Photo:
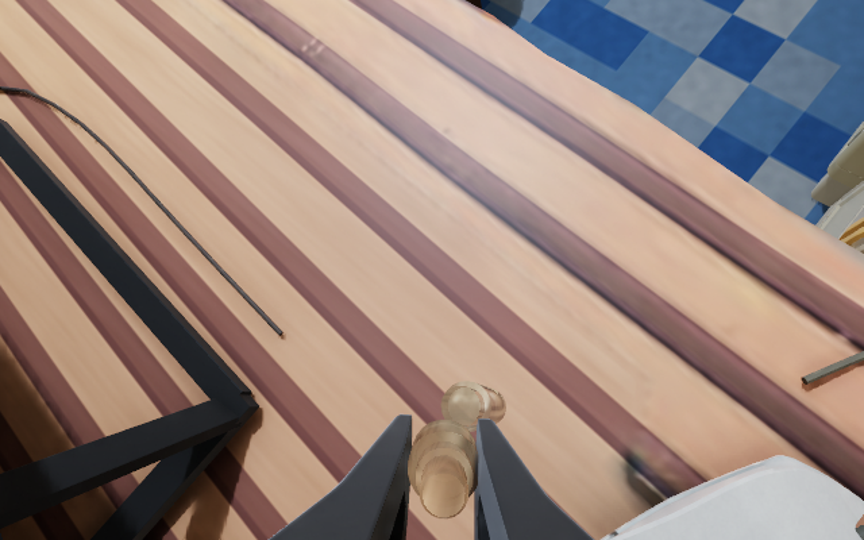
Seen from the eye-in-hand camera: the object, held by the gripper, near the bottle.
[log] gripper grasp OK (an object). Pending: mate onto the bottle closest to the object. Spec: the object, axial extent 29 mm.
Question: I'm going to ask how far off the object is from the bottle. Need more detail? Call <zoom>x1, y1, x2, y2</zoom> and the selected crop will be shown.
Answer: <zoom>330, 310, 560, 540</zoom>
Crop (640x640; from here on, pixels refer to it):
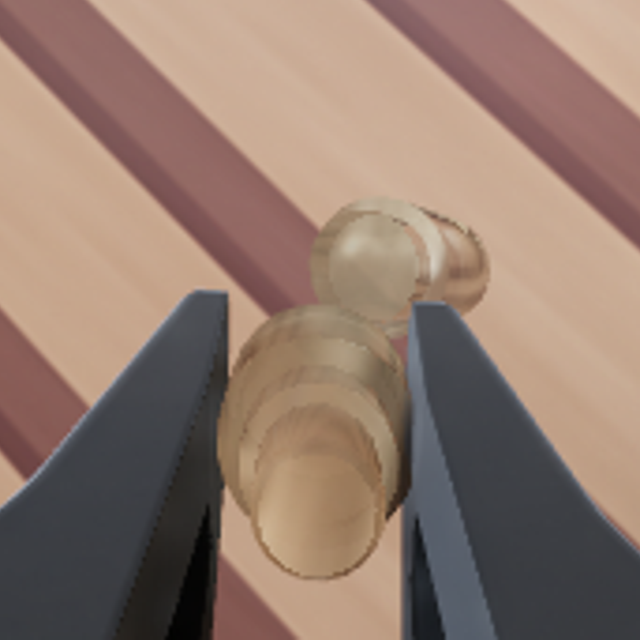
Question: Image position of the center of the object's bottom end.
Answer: (318, 396)
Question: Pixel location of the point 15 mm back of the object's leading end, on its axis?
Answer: (317, 449)
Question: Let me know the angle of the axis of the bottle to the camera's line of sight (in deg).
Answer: 9
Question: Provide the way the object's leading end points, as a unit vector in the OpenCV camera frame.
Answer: [0.03, 0.11, 0.99]
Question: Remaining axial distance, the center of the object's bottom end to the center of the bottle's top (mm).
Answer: Can't tell exactly from nearly end-on: roughly 16 to 31 mm. A look from the side would settle it.
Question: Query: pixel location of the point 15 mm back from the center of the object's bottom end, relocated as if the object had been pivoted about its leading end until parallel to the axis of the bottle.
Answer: (276, 414)
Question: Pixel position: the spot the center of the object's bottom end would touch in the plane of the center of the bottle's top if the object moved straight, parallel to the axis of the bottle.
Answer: (367, 376)
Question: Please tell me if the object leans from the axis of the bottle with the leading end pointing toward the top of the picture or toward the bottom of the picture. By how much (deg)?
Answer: 8° up
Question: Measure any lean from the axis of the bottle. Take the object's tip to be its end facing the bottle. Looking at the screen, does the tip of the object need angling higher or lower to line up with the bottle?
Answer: Lower
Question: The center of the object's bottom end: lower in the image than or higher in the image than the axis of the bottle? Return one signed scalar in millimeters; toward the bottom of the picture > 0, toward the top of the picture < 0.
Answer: 9.7
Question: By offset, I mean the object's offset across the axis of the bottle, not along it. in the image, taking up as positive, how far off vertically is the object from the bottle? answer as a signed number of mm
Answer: -9.7 mm
